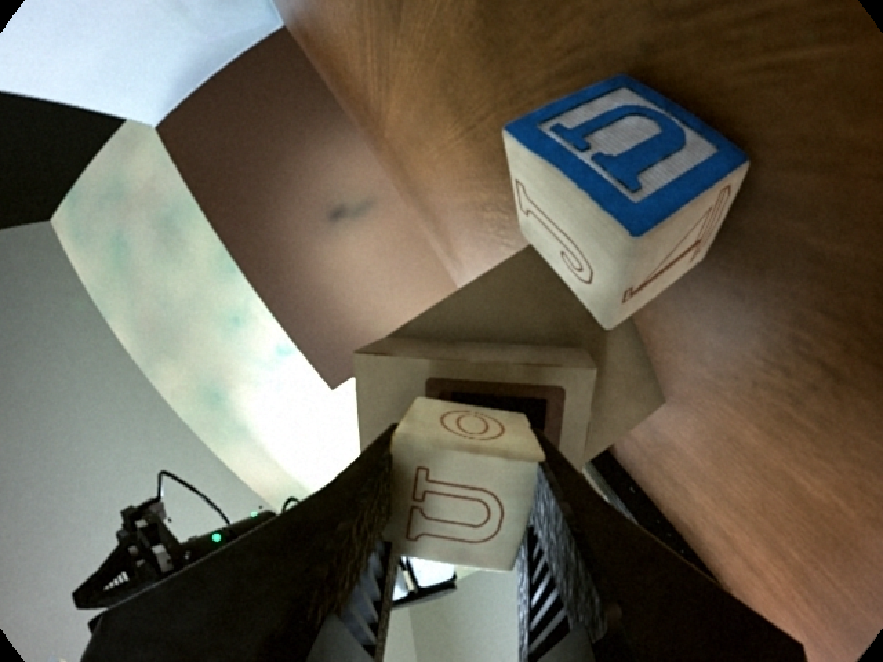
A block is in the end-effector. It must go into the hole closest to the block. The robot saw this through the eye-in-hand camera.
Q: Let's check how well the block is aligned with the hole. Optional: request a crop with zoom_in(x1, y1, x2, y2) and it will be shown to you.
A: zoom_in(390, 320, 650, 580)
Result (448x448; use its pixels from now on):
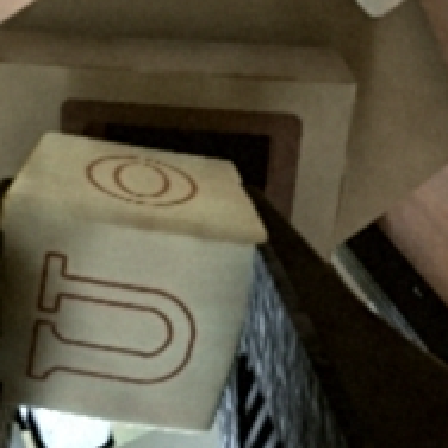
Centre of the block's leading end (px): [123, 233]
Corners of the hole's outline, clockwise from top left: [82, 121], [277, 135], [256, 301], [81, 282]
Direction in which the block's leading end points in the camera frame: [0.09, -0.06, 0.99]
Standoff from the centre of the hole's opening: 7.2 mm
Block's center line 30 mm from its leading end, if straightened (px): [73, 347]
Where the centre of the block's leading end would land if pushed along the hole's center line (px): [132, 213]
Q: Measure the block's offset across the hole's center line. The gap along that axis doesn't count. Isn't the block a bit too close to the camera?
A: No
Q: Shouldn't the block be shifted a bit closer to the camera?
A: Yes
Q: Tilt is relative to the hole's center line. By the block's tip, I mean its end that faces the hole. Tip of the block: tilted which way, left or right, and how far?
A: 7° to the left
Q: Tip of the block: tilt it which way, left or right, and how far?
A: 7° to the right
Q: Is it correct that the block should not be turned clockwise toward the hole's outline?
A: Yes
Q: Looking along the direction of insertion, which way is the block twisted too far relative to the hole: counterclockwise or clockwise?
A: clockwise
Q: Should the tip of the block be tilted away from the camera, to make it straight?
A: No
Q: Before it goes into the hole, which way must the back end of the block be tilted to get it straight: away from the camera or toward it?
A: The back end must be tilted 8° away from the camera.
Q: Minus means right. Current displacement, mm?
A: 6.8 mm
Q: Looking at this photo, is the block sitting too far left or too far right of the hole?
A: It's sitting too far left.
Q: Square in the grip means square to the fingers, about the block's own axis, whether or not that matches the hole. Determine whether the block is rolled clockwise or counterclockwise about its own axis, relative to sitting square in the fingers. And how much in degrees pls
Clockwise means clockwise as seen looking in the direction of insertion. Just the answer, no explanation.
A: Clockwise, 7 degrees
